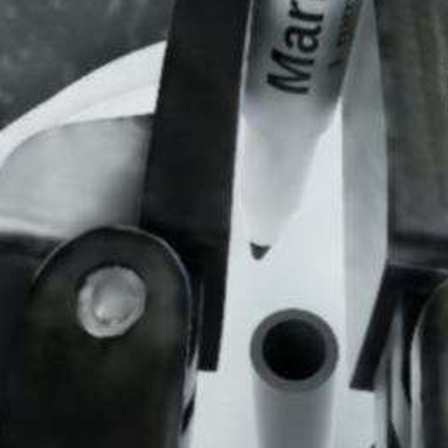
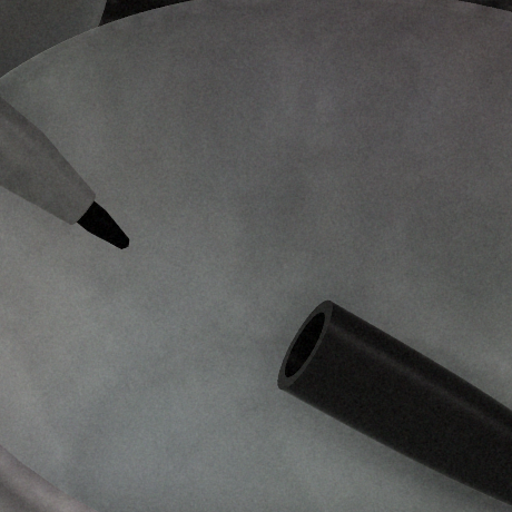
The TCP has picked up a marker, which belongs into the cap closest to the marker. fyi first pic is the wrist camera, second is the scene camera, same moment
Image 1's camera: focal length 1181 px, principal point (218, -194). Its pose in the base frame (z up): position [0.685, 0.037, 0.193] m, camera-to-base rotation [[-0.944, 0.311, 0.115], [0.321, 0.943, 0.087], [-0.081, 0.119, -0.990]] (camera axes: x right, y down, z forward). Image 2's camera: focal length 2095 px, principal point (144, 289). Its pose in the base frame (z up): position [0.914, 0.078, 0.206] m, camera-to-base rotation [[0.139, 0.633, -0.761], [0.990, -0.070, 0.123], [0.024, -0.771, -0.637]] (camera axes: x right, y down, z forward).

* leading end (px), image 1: (257, 256)
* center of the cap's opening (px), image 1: (294, 349)
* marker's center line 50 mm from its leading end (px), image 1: (303, 14)
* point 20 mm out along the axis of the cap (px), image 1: (294, 265)
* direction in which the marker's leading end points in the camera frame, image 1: [-0.07, 0.74, 0.67]
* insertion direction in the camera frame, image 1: [0.04, 0.82, 0.56]
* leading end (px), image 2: (128, 246)
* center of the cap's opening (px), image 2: (304, 344)
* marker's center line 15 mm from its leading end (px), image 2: (33, 168)
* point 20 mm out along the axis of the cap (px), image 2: (169, 268)
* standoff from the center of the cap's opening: 26.8 mm
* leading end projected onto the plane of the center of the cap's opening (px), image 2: (315, 351)
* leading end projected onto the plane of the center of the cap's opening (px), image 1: (260, 371)
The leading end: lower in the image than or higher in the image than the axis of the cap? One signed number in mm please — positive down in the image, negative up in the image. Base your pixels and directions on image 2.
0.1
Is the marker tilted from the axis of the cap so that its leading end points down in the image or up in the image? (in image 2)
down
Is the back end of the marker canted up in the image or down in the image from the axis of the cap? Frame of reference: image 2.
up
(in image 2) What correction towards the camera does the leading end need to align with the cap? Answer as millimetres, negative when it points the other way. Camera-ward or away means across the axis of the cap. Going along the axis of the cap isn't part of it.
-5.9
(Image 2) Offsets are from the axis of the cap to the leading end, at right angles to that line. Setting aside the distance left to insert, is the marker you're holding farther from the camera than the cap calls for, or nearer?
Nearer
